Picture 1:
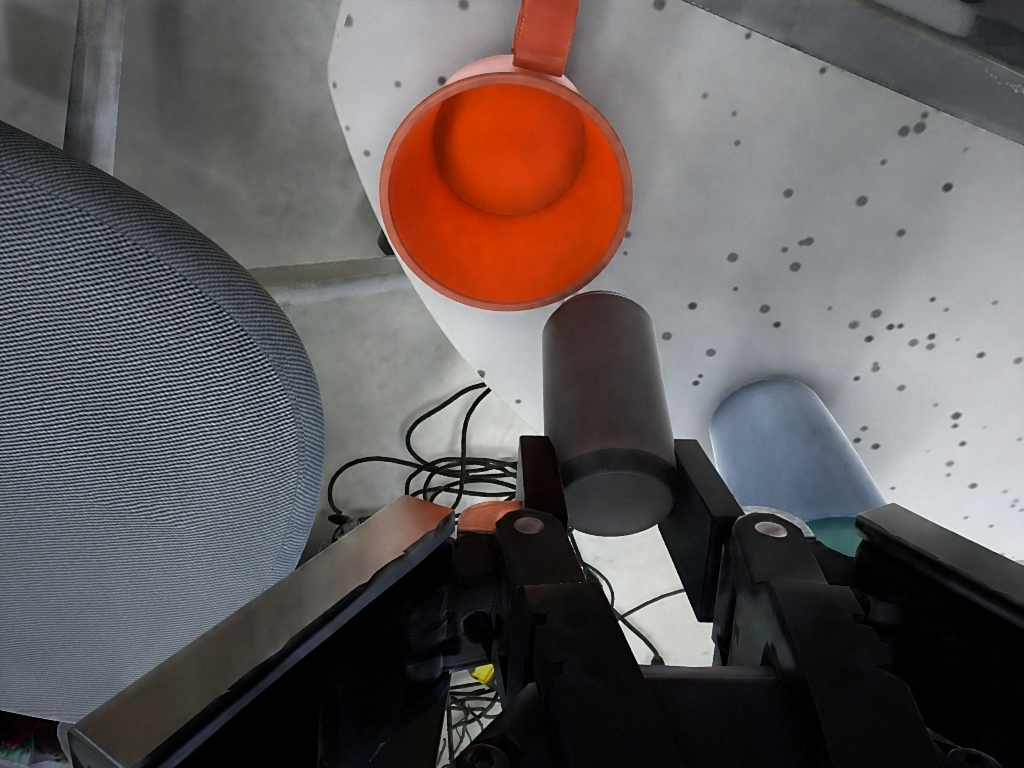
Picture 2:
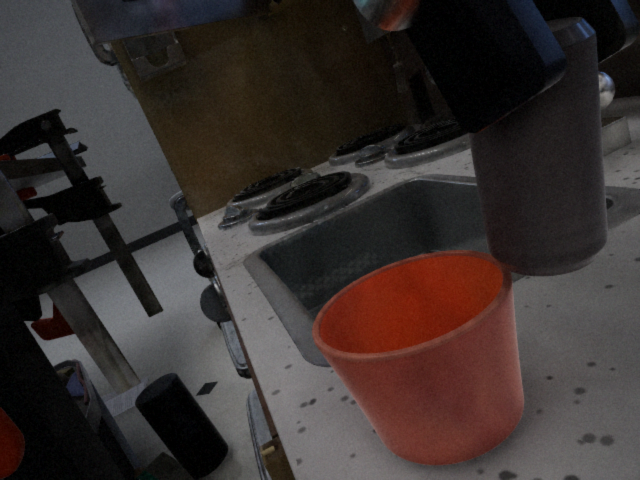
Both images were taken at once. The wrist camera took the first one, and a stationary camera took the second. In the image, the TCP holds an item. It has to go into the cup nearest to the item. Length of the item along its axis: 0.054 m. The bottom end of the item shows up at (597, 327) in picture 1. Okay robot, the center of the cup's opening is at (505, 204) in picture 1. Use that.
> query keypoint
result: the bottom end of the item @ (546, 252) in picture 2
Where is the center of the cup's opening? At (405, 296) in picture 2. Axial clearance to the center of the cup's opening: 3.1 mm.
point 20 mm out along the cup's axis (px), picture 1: (503, 245)
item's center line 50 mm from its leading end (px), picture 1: (612, 489)
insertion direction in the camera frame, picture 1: [0.01, -0.61, 0.79]
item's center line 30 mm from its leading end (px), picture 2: (533, 139)
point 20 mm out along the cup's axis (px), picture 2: (382, 233)
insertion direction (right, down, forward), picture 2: [0.37, 0.89, 0.26]
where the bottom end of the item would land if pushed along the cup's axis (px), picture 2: (549, 263)
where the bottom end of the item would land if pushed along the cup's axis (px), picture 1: (596, 320)

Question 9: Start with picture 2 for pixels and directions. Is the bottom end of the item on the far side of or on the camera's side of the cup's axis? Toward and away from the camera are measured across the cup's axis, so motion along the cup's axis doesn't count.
camera's side

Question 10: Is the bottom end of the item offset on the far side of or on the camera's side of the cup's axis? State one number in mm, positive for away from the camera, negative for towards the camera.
-4.4

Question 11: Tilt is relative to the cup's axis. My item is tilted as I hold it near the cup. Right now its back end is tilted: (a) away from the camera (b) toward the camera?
b

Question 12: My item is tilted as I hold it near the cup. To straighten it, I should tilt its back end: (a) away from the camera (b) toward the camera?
a

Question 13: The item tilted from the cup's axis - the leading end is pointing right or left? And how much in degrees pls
left, 6°

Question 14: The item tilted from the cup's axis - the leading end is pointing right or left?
left
